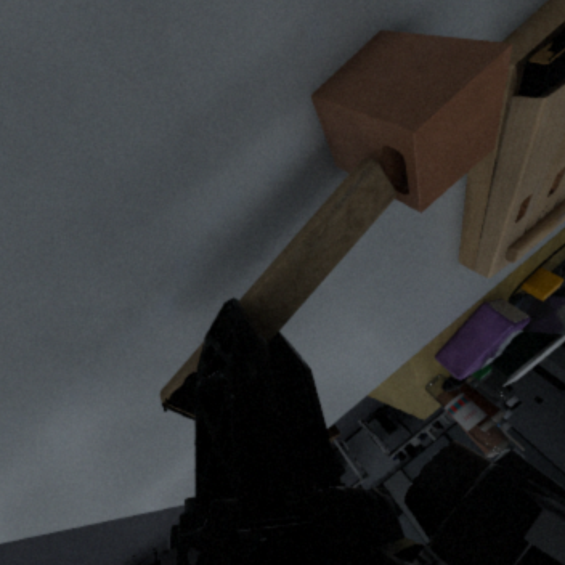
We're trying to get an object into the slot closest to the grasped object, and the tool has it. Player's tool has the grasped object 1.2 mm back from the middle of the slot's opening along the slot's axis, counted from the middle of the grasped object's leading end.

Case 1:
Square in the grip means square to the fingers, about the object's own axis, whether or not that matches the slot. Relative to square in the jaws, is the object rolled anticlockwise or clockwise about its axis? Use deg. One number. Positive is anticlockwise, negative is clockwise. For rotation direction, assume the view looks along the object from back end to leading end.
+12
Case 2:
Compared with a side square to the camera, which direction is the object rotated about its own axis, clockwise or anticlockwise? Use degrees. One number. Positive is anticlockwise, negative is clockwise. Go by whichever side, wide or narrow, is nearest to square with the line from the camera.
-35
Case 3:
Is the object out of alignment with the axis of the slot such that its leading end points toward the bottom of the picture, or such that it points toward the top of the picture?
Up
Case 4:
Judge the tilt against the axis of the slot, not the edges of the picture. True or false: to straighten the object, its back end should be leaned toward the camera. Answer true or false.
false
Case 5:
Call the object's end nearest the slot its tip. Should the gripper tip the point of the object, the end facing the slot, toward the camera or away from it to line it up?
Toward the camera
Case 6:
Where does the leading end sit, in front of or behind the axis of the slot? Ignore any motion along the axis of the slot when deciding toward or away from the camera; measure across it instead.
Behind
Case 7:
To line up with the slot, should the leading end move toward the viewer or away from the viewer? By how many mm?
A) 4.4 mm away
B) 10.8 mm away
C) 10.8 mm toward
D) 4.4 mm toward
C
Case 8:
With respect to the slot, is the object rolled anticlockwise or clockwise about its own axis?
Anticlockwise
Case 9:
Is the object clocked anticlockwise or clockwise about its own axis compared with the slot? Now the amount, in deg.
Anticlockwise, 20 deg
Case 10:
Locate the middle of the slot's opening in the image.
(395, 171)
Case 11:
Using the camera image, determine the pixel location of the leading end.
(380, 177)
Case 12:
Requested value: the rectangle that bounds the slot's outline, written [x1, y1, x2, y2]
[381, 146, 408, 195]
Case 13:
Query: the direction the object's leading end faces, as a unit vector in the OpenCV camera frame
[0.66, -0.75, -0.02]
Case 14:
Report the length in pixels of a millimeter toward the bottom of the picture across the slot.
2.4
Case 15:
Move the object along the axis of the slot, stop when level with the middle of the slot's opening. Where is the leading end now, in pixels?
(382, 175)
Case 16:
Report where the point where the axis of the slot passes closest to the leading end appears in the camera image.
(393, 173)
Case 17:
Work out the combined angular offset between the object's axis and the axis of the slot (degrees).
7 deg
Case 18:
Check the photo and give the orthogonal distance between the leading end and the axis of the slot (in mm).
11.1 mm
